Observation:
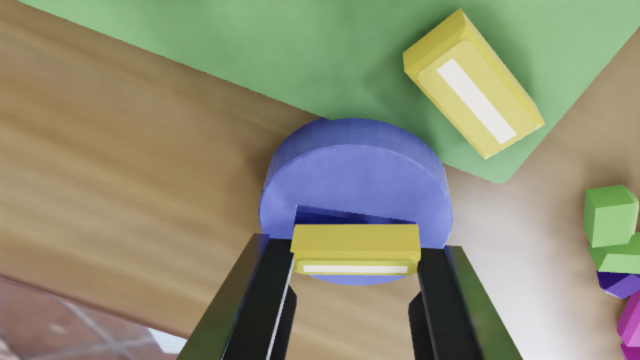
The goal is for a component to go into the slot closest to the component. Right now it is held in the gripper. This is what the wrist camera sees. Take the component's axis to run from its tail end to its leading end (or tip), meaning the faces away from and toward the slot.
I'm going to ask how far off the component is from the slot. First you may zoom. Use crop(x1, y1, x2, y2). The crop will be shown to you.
crop(230, 90, 450, 310)
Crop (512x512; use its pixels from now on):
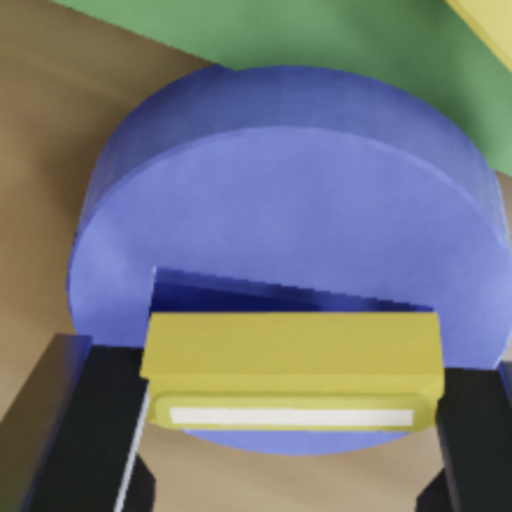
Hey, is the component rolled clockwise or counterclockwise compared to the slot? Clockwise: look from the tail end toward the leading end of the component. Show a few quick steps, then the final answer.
Across its leading end, its midline runs from (155, 338) to (436, 338)
Matched to the slot, that would run from (155, 317) to (432, 358)
So it's rolled about 12° counterclockwise
=> Counterclockwise
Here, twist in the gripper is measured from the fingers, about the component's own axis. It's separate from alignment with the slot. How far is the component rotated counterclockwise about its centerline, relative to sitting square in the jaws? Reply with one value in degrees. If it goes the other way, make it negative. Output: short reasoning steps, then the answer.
Across its leading end, its midline runs from (155, 338) to (436, 338)
Square in the fingers, that would run from (154, 329) to (435, 347)
So it's rolled about 5° counterclockwise
=> 5
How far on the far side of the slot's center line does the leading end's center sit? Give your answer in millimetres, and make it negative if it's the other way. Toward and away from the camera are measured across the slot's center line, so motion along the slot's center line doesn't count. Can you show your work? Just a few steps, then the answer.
Leading end at (293, 338), slot at (287, 314)
Gap along the axis ≈ 6.1 mm
Pushed straight in, it lands at (295, 301)
Its miss has a component of 13.2 px closer to the camera
Scale that way ≈ 6.07 px/mm
Offset = 13.2 / 6.07 = 2.2 mm
=> -2.2
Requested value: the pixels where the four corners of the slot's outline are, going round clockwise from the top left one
(153, 266), (434, 307), (416, 359), (147, 320)
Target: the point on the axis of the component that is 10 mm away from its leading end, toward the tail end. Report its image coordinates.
(290, 404)
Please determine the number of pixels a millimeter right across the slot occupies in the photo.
8.4
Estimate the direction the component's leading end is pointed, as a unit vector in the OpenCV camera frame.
[0.09, -0.62, 0.78]
